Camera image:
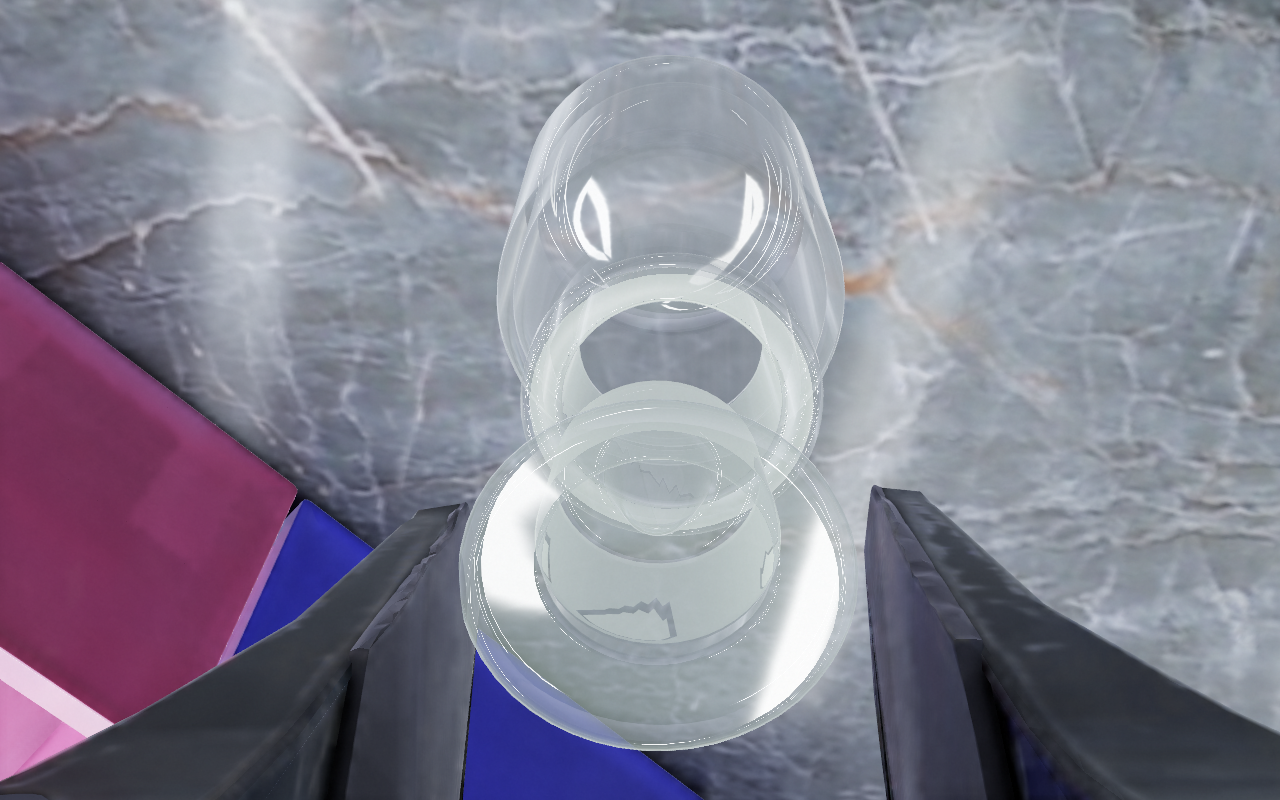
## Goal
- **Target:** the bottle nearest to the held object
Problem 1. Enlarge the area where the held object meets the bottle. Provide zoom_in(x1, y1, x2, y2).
zoom_in(460, 180, 900, 620)
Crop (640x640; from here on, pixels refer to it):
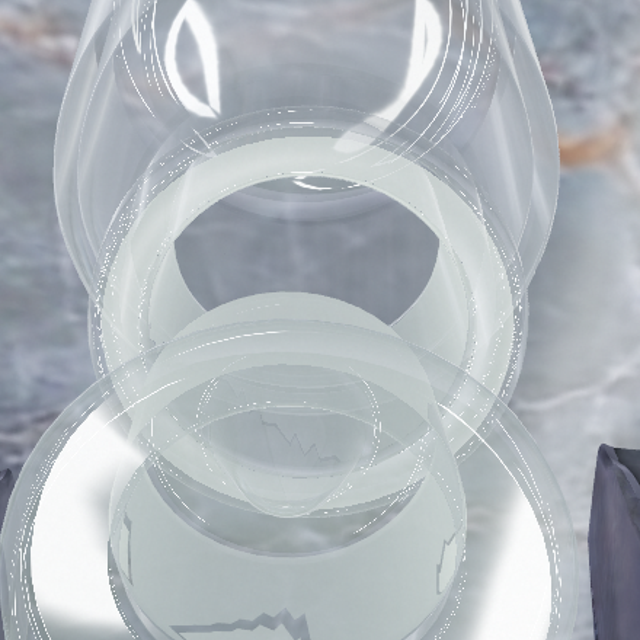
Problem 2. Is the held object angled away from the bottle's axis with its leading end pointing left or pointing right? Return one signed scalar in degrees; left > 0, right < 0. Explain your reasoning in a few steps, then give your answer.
Leading end at [287, 428]
20 mm back along its center line: [287, 570]
If it were straight, that would be at [285, 569]
The difference has a component of 1.8 px right
At about 15.17 px/mm, that's 1.8 / 15.17 = 0.1 mm
Its tail end leans asin(0.1 / 20) = 0° that way
Answer: 0
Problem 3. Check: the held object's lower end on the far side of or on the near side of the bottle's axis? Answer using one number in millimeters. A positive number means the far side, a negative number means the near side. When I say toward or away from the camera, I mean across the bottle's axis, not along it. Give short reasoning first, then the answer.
Leading end at [287, 428], bottle at [308, 329]
Gap along the axis ≈ 8.3 mm
Pushed straight in, it lands at [287, 378]
Its miss has a component of 49.5 px to the far side
Scale that way ≈ 11.69 px/mm
Offset = 49.5 / 11.69 = 4.2 mm
Answer: 4.2
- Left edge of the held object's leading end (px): [135, 428]
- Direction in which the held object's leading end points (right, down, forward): [0.01, -0.43, 0.91]
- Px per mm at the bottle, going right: 13.0
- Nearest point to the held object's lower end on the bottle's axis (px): [308, 377]
